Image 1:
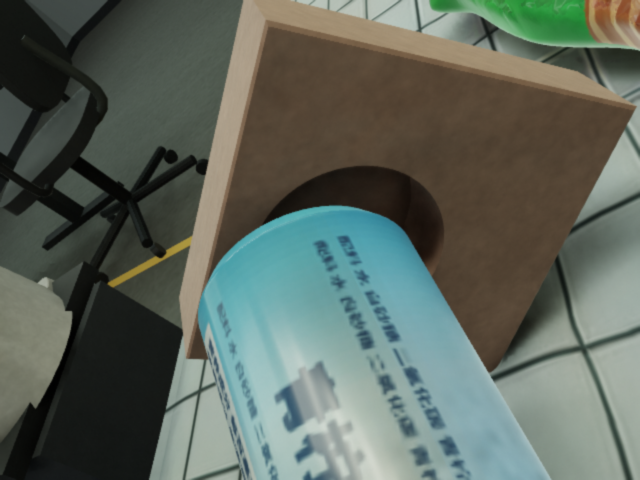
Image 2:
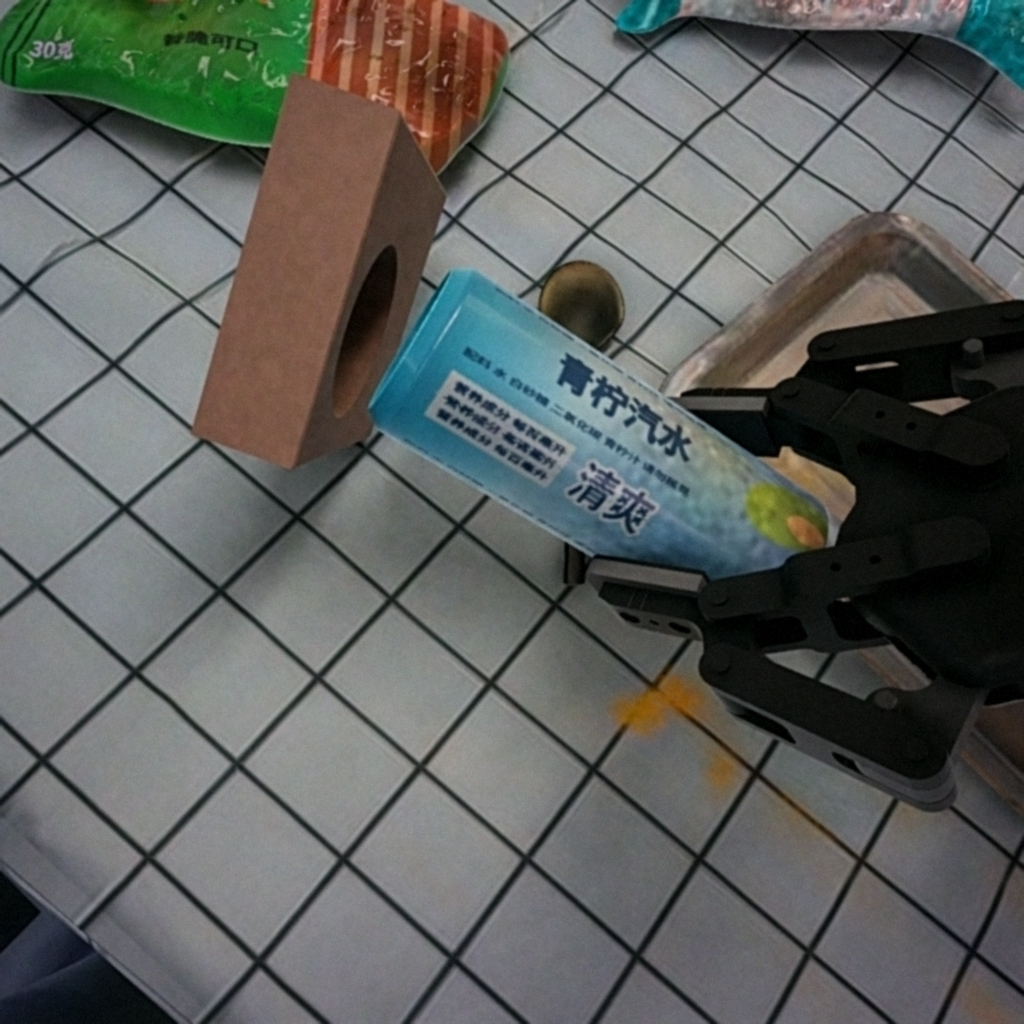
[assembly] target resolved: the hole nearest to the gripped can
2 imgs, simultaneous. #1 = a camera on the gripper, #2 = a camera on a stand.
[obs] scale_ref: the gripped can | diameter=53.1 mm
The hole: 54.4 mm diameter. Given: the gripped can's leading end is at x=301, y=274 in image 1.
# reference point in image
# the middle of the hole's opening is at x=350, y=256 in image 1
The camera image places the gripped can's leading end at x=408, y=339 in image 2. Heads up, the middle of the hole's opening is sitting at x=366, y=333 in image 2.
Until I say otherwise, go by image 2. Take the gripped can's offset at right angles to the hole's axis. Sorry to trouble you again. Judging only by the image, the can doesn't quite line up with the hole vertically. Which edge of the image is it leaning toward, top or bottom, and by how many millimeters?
Top, 2.4 mm
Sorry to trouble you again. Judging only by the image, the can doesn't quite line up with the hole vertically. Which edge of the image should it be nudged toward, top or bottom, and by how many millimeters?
Bottom, 2.4 mm
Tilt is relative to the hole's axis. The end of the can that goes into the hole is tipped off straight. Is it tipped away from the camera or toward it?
toward
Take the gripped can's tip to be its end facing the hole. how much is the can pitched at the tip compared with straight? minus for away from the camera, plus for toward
+11°
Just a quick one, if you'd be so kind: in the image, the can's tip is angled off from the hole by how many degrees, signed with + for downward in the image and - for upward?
-13°
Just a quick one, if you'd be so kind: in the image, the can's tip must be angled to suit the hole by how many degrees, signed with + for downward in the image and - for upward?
+13°
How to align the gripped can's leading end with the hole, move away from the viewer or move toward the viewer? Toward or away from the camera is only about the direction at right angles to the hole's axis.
away
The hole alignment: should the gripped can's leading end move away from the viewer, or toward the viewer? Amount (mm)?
away, 18.6 mm
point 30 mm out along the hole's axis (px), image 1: x=385, y=326
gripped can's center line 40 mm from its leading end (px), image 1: x=365, y=422
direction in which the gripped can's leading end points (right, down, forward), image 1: [-0.34, -0.72, 0.60]
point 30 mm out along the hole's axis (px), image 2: x=458, y=366
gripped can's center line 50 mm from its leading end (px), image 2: x=553, y=430
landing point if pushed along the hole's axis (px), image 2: x=355, y=320
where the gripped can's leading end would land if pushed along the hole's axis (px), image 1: x=288, y=239
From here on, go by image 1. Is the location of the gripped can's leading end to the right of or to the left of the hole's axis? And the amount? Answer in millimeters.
left, 13.3 mm
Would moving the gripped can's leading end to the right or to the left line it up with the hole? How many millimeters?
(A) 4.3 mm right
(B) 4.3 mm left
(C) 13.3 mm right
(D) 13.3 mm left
C
